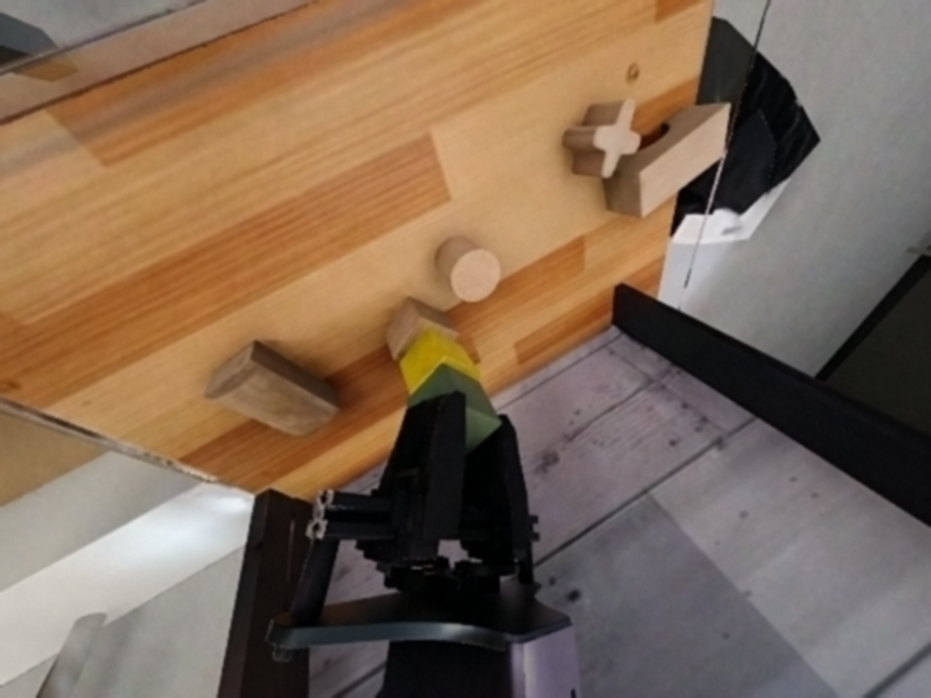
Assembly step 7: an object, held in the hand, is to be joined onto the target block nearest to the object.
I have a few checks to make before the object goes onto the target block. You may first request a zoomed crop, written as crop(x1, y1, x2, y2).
crop(350, 270, 540, 460)
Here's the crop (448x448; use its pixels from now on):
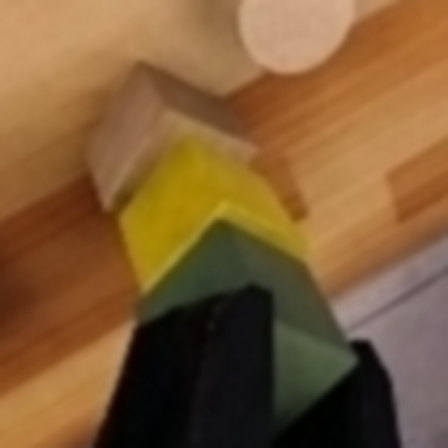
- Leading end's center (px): [221, 284]
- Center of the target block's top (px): [231, 274]
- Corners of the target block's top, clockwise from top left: [225, 202], [313, 248], [235, 335], [141, 302]
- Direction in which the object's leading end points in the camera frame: [-0.31, -0.58, 0.76]
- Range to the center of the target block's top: 14.2 cm
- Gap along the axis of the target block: 0.37 cm
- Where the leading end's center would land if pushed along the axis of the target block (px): [216, 273]
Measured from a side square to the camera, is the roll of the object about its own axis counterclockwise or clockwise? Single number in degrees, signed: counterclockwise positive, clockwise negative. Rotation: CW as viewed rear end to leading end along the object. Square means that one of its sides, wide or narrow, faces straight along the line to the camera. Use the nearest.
+34
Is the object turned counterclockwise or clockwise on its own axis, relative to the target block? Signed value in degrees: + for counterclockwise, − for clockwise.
-1
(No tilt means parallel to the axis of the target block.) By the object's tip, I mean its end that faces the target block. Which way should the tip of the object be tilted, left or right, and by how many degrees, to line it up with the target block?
Left, 5 degrees
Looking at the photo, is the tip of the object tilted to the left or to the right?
To the right.
